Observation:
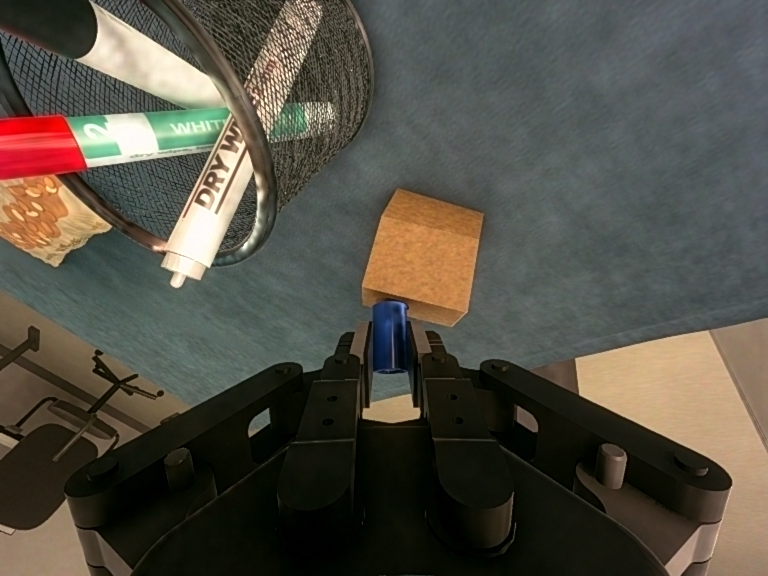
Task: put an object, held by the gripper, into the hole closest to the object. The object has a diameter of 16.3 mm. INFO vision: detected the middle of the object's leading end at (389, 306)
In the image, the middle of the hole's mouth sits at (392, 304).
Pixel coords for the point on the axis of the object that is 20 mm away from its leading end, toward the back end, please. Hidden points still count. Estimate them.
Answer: (390, 348)

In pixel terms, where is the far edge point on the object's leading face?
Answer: (388, 311)

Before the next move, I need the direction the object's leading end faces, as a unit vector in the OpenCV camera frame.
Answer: [-0.02, -0.93, 0.36]

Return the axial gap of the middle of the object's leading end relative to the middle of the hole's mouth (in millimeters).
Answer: 4.3

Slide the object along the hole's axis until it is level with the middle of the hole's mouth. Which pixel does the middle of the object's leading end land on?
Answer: (391, 298)

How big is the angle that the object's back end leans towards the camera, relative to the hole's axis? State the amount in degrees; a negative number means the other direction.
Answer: +1.5

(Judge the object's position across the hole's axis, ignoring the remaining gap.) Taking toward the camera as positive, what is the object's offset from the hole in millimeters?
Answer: 9.1 mm

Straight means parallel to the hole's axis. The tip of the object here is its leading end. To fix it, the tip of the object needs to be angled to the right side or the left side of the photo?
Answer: It needs to be angled to the right side.

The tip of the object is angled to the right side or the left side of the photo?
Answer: It is angled to the left side.

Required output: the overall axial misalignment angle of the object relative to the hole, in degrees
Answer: 14.7
